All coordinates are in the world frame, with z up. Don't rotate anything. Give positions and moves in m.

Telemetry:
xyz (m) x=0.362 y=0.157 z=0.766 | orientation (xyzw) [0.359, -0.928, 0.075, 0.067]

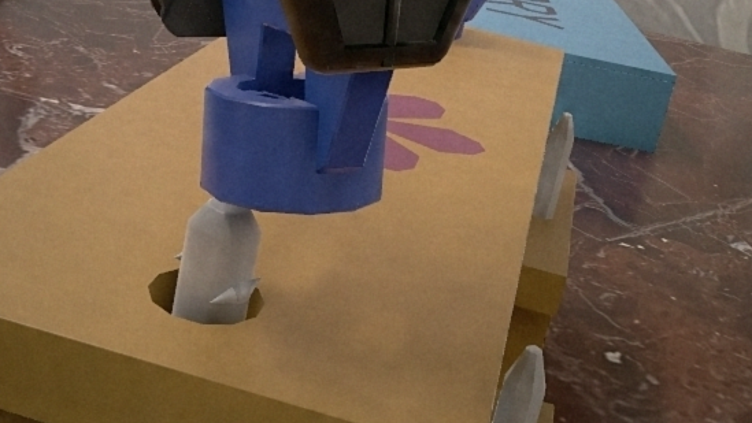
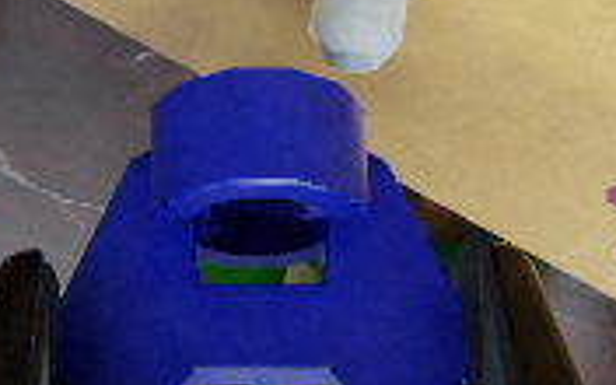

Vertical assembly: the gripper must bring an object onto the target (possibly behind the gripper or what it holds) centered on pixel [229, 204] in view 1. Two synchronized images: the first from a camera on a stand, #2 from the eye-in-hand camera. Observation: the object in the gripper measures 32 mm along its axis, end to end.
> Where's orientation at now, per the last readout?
[0.359, -0.928, 0.075, 0.067]

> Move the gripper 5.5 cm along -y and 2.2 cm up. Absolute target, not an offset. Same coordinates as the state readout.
x=0.362 y=0.102 z=0.788

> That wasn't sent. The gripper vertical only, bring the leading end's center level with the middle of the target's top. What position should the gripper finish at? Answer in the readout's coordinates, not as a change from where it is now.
x=0.362 y=0.157 z=0.760
